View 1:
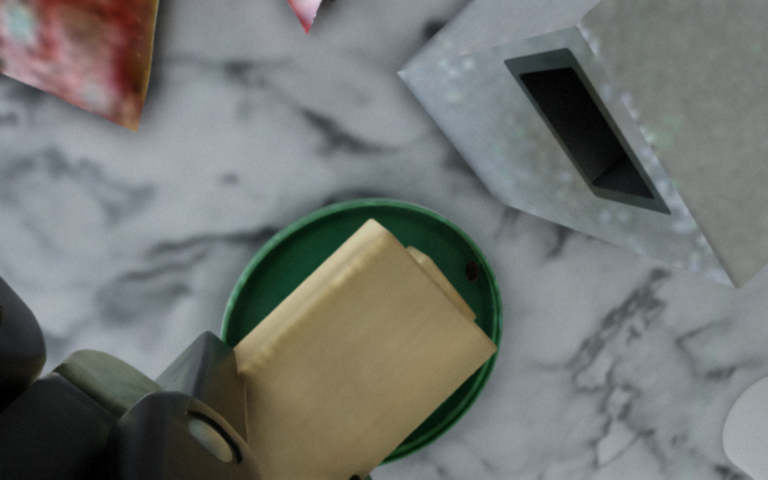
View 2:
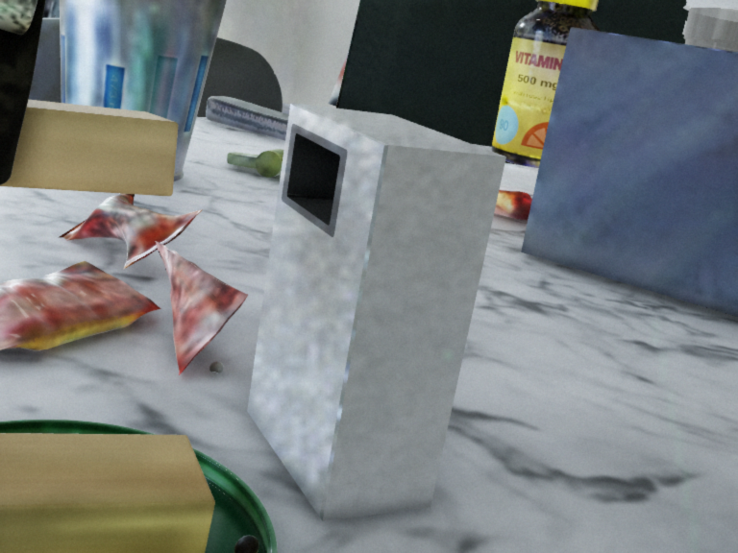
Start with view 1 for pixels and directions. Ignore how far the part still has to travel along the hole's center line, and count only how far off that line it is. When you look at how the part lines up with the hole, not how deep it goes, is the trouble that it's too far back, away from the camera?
No
